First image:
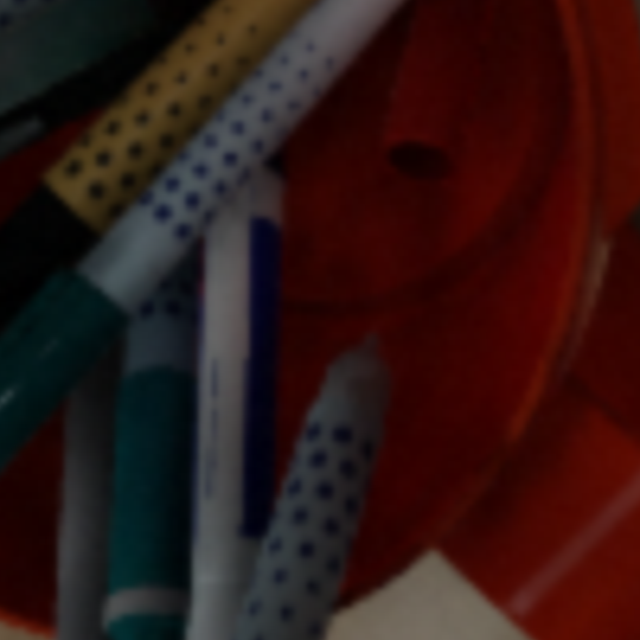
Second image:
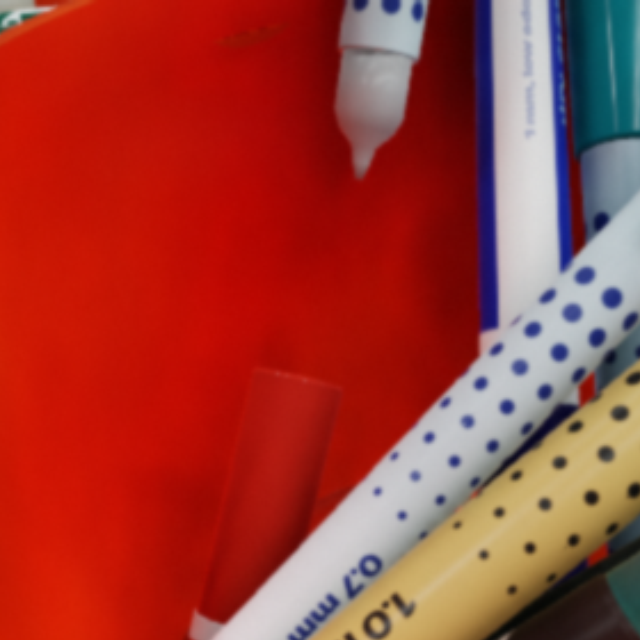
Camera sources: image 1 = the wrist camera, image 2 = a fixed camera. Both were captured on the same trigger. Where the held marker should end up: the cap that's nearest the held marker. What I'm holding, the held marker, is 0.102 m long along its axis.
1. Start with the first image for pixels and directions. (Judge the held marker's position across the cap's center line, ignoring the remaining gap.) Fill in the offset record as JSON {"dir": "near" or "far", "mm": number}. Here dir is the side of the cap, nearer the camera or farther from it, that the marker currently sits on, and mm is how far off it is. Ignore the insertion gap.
{"dir": "far", "mm": 3}
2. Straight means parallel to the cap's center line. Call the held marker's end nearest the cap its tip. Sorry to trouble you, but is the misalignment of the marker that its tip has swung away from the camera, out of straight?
Yes
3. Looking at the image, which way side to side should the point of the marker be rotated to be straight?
Left
